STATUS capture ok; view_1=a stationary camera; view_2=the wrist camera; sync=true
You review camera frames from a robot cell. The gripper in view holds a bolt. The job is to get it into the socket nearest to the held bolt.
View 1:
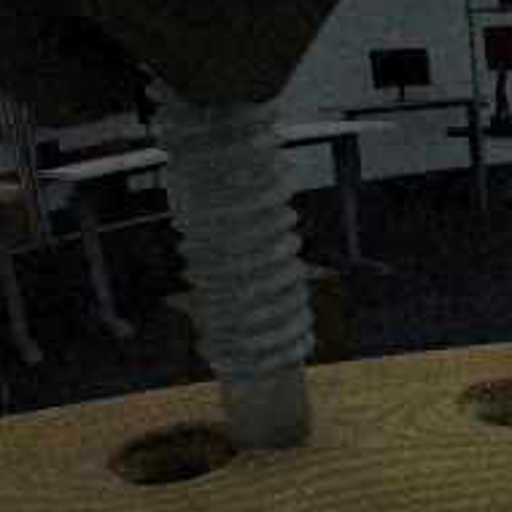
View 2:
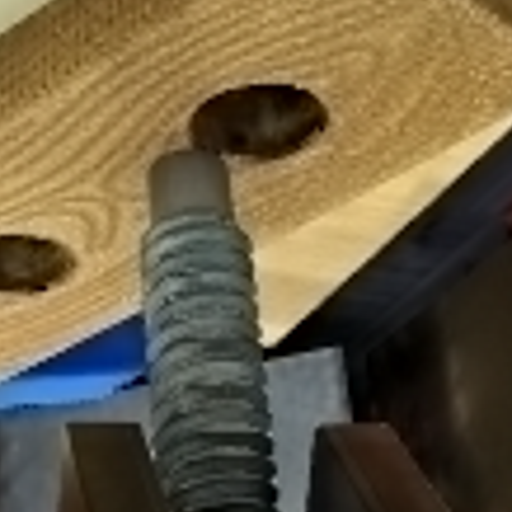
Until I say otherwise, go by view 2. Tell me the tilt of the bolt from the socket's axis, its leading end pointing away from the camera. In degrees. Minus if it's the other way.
3

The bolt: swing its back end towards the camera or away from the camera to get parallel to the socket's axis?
Away

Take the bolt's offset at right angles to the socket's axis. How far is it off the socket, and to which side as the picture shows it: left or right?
7 mm to the left

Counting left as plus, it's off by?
7 mm

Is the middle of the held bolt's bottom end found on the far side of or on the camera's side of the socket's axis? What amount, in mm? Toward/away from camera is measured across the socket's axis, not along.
6 mm to the far side

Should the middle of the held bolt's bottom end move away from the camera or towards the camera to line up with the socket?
Towards

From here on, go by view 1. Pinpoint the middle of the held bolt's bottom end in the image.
(271, 431)

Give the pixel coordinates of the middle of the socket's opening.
(174, 451)

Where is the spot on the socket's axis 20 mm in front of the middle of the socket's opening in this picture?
(136, 254)

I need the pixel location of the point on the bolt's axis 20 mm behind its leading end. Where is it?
(237, 235)

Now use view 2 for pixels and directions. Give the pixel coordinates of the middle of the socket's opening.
(257, 123)

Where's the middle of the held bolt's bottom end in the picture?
(187, 169)

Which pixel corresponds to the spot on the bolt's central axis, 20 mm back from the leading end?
(203, 343)

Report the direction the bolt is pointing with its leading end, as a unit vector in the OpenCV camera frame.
[-0.02, -0.81, 0.58]

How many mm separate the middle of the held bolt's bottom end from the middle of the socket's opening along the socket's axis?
0 mm

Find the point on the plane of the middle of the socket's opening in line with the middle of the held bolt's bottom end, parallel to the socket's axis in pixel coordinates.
(187, 166)

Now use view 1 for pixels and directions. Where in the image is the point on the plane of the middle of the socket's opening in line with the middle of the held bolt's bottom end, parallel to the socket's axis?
(272, 435)
